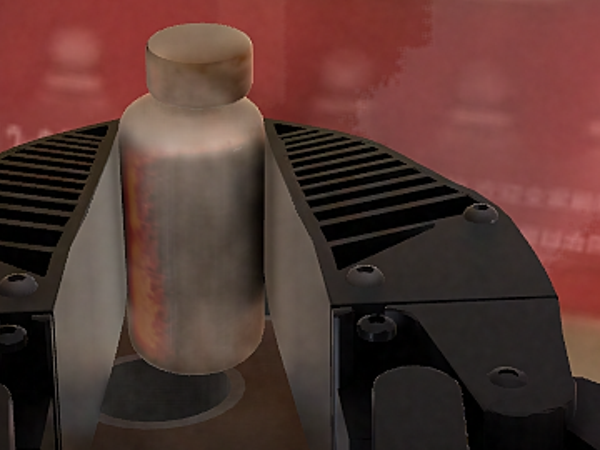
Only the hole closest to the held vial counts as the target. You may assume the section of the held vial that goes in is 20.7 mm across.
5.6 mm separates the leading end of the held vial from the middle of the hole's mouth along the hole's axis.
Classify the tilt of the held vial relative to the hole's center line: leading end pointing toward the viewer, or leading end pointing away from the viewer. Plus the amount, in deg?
14° away
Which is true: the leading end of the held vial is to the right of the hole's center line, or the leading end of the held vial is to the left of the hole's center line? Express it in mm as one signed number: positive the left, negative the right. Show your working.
Leading end at [196, 336], hole at [158, 387]
Gap along the axis ≈ 5.6 mm
Pushed straight in, it lands at [197, 371]
Its miss has a component of 39.3 px to the right
Scale that way ≈ 6.65 px/mm
Offset = 39.3 / 6.65 = 5.9 mm
=> -5.9
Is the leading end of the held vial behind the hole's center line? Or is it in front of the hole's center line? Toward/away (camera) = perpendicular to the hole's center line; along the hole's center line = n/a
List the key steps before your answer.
Leading end at [196, 336], hole at [158, 387]
Gap along the axis ≈ 5.6 mm
Pushed straight in, it lands at [197, 371]
Its miss has a component of 14.5 px away from the viewer
Scale that way ≈ 2.87 px/mm
Offset = 14.5 / 2.87 = 5.1 mm
=> behind
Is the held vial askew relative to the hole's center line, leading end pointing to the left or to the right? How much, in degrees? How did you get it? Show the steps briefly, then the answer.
Leading end at [196, 336]
30 mm back along its center line: [193, 162]
If it were straight, that would be at [193, 144]
The difference has a component of 1.4 px to the left
At about 6.85 px/mm, that's 1.4 / 6.85 = 0.2 mm
Its tail end leans asin(0.2 / 30) = 0° that way
=> 0°
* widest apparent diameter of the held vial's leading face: 134 px
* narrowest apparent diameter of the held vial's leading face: 83 px
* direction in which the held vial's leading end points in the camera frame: [0.00, 0.93, 0.37]
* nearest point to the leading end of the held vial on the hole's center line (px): [157, 351]
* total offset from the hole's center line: 7.8 mm
